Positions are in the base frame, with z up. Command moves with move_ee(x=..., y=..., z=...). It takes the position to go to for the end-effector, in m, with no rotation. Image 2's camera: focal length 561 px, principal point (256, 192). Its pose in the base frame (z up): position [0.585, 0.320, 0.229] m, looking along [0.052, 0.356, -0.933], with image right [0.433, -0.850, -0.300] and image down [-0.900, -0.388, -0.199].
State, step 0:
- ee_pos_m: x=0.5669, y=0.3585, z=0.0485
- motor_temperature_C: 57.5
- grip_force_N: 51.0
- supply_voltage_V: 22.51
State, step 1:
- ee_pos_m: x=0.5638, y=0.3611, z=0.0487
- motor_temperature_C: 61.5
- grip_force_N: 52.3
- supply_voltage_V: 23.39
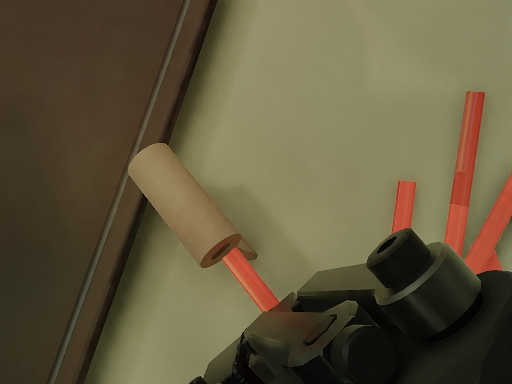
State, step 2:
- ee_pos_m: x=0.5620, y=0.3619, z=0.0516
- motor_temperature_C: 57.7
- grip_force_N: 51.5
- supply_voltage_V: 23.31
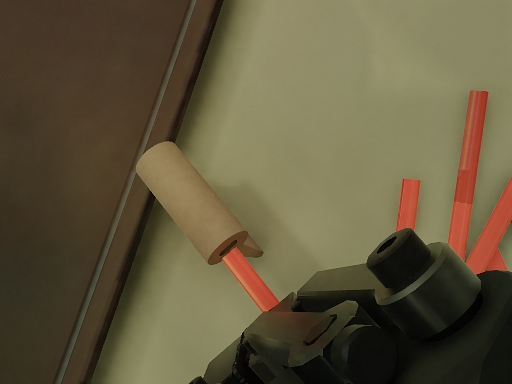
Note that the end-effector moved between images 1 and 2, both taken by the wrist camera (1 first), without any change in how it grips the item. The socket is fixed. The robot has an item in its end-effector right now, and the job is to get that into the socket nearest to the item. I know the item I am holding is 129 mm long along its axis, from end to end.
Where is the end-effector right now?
x=0.5620, y=0.3619, z=0.0516
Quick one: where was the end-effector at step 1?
x=0.5638, y=0.3611, z=0.0487
